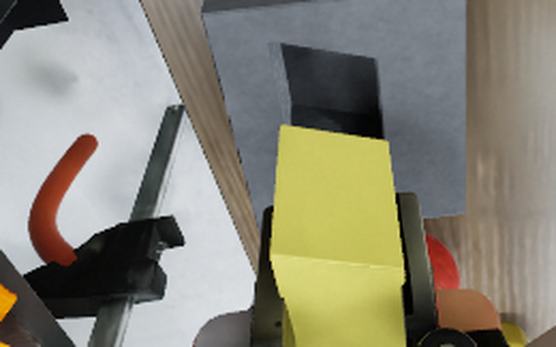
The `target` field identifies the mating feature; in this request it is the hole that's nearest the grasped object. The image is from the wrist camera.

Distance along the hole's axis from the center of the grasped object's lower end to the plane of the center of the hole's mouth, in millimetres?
24 mm
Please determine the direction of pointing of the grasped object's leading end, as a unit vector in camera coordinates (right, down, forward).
[-0.06, -0.55, 0.83]
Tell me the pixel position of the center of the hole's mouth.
[331, 108]
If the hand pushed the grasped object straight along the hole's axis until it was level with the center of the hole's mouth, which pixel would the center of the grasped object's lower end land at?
[339, 128]
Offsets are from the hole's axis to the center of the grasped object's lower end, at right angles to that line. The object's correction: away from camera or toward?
Toward the camera.
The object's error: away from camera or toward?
Away from the camera.
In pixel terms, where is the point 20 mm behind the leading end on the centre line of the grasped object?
[344, 245]
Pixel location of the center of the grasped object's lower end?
[342, 186]
